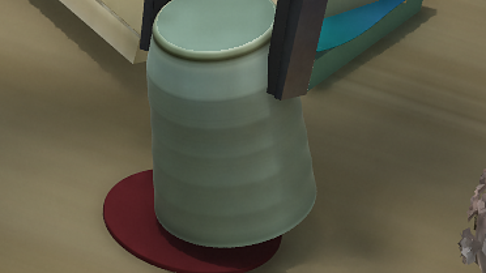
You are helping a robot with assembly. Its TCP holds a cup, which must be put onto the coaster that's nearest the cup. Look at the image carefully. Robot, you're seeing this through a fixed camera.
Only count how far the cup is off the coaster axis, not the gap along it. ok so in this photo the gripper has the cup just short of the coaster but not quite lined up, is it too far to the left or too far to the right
too far to the right
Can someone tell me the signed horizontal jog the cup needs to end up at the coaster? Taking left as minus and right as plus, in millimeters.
-19.7 mm
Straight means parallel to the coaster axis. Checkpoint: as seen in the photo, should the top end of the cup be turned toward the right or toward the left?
right
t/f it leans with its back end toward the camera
true
